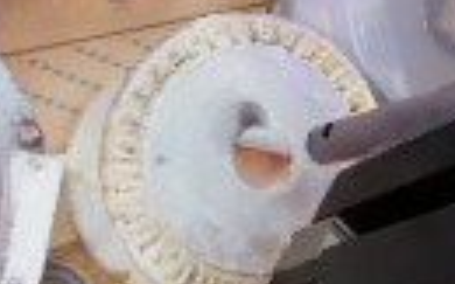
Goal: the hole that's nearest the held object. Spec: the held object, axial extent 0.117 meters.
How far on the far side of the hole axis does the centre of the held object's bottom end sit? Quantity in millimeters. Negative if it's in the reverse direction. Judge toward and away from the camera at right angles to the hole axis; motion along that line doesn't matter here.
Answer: -7.4

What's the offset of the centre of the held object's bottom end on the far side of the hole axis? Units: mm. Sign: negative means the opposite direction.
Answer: -7.4

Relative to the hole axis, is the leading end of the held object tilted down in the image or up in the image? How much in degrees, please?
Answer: Down, 1°

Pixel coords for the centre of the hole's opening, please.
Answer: (264, 158)

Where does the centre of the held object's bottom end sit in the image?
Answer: (323, 145)

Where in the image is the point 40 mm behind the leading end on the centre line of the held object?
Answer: (390, 128)

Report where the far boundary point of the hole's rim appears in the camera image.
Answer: (292, 151)

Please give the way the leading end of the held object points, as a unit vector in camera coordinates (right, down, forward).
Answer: [-0.56, 0.21, 0.80]

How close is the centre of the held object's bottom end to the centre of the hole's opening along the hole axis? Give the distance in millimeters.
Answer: Can't tell exactly at this size: probably 52 to 82 mm. A closer look would settle it.

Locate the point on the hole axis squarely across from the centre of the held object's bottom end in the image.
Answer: (341, 139)

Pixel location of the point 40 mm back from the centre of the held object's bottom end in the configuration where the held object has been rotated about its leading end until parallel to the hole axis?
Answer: (391, 129)

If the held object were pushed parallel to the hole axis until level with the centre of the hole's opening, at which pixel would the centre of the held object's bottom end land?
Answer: (248, 163)
